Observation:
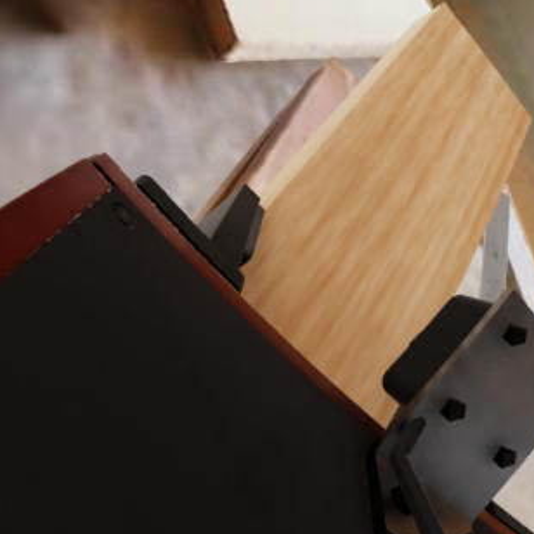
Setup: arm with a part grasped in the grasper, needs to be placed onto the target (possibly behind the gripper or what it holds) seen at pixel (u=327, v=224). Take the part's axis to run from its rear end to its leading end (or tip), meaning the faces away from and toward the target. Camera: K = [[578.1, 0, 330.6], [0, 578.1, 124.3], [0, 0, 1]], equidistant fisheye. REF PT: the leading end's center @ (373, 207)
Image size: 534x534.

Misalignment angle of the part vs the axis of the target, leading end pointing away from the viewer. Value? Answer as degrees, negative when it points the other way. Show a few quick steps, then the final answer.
If it were straight, the part would be seen about 46° from end-on
It's seen about 45° from end-on
Its rear end leans 46 - 45 = 1° toward the viewer, so its leading end points away from the viewer
Final answer: 1

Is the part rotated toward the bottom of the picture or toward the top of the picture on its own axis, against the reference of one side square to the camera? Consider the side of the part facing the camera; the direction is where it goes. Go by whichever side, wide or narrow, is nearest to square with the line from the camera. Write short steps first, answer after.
Across its leading end, its midline runs from (312, 135) to (430, 271)
Square to the camera, that would run from (339, 119) to (408, 294)
So it's rolled about 26° toward the bottom of the picture
Final answer: down

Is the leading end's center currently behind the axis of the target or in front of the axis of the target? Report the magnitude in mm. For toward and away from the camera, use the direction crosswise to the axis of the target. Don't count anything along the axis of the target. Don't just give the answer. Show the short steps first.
Leading end at (373, 207), target at (327, 224)
Gap along the axis ≈ 33.5 mm
Pushed straight on, it lands at (324, 232)
Its miss has a component of 7.1 px toward the viewer
Scale that way ≈ 1.77 px/mm
Offset = 7.1 / 1.77 = 4.0 mm
Final answer: 4.0 mm in front

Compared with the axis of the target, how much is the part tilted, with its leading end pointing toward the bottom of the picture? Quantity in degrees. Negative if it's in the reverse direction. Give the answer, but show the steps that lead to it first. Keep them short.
Leading end at (373, 207)
20 mm back along its center line: (409, 192)
If it were straight, that would be at (408, 188)
The difference has a component of 4.1 px toward the bottom of the picture
At about 2.75 px/mm, that's 4.1 / 2.75 = 1.5 mm
Its rear end leans asin(1.5 / 20) = 4° that way, so its leading end points toward the top of the picture
Final answer: -4

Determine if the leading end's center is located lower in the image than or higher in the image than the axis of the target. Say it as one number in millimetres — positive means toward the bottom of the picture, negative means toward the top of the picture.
2.7

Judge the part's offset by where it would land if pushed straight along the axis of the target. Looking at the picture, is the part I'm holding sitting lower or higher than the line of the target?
lower

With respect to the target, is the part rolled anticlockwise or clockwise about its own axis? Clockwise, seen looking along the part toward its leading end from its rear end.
clockwise

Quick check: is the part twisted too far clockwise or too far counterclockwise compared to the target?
clockwise

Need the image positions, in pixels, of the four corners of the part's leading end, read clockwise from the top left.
(412, 23), (498, 134), (307, 483), (134, 333)

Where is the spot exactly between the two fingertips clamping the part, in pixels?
(315, 322)

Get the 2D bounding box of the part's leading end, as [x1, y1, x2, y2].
[134, 23, 498, 483]

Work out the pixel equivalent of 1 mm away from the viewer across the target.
1.7

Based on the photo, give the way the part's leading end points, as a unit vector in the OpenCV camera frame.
[-0.60, 0.36, 0.72]

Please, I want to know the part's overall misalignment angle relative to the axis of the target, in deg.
4

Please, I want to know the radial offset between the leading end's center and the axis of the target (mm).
4.9
